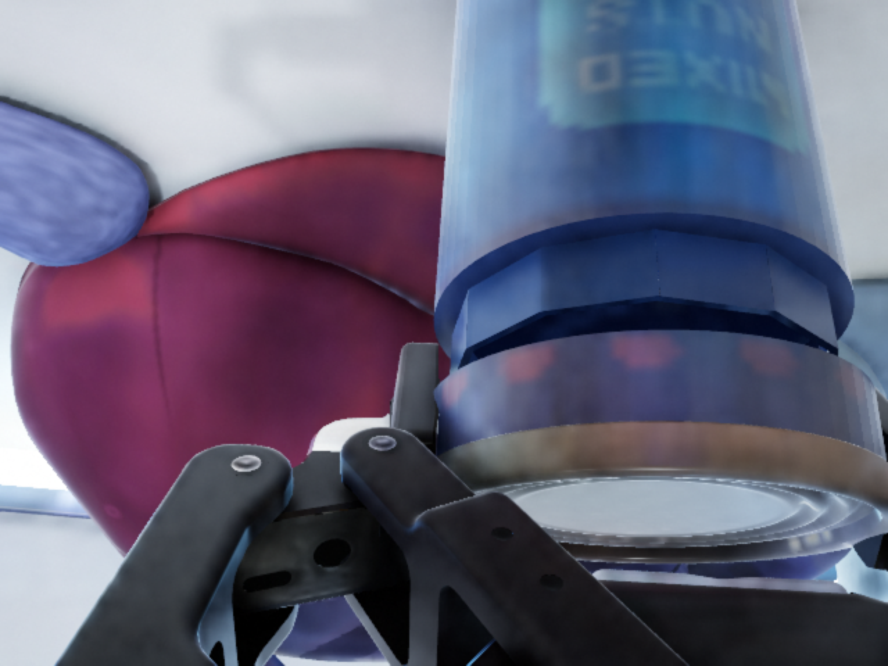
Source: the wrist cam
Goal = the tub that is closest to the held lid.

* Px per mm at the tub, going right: 5.8
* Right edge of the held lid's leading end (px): (870, 409)
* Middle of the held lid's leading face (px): (640, 414)
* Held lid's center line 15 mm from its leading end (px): (644, 500)
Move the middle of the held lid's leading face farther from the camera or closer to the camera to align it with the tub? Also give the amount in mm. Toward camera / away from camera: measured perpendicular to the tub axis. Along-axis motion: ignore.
Closer, 0.3 mm
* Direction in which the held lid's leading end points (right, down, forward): [0.05, -0.92, 0.40]
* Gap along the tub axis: 4.1 mm
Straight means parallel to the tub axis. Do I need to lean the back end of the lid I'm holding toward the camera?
Yes.
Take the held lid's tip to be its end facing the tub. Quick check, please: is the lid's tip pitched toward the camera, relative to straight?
Yes
